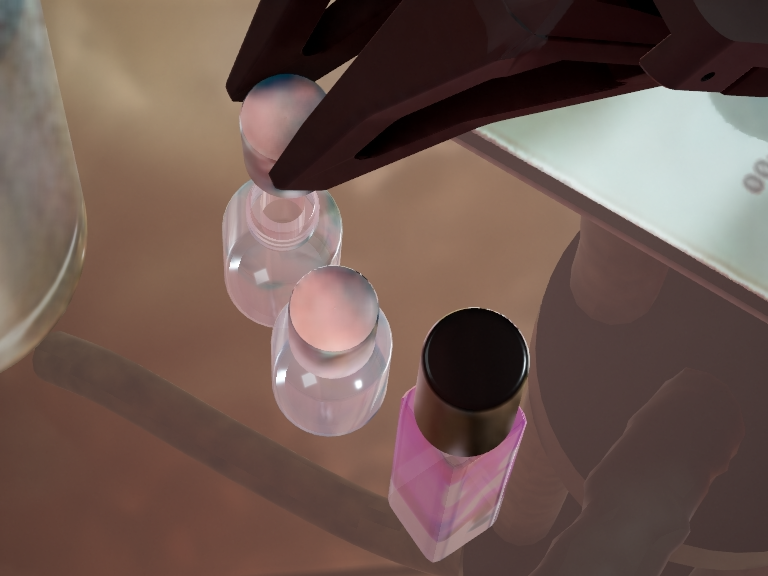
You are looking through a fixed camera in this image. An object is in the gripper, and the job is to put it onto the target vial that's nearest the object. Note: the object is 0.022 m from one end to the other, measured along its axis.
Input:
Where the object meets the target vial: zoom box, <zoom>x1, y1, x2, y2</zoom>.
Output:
<zoom>190, 70, 380, 260</zoom>
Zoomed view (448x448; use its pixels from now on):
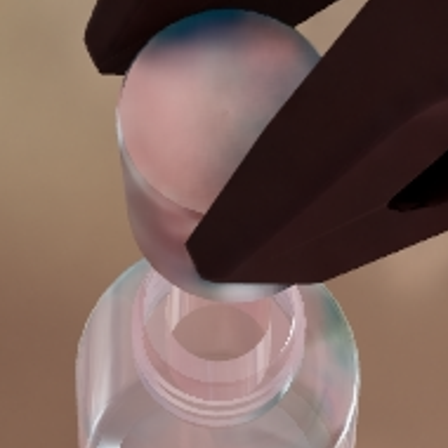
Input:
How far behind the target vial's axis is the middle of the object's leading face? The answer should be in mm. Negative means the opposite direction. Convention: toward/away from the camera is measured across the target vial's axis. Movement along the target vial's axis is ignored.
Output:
3.1
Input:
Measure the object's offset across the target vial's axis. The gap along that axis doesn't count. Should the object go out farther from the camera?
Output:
No
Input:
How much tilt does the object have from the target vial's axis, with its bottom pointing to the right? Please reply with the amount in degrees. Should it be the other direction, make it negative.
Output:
1.4
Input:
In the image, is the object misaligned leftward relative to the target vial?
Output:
No
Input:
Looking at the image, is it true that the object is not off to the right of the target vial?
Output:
No
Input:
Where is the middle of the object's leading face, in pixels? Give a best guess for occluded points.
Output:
(233, 200)
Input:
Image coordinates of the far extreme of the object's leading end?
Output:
(235, 97)
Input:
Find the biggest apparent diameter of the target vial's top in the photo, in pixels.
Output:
155 px
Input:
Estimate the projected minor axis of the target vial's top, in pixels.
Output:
146 px
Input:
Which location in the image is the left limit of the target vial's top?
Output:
(140, 309)
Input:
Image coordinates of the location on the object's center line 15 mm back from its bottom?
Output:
(230, 140)
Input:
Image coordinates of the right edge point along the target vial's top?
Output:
(296, 312)
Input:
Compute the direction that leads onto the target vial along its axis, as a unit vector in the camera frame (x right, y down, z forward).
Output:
[-0.04, 0.26, 0.96]
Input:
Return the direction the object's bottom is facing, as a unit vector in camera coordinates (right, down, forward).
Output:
[-0.01, 0.26, 0.97]
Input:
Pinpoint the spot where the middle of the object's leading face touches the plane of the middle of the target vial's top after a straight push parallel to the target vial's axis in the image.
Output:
(232, 274)
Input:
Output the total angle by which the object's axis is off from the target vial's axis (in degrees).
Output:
1.4 degrees
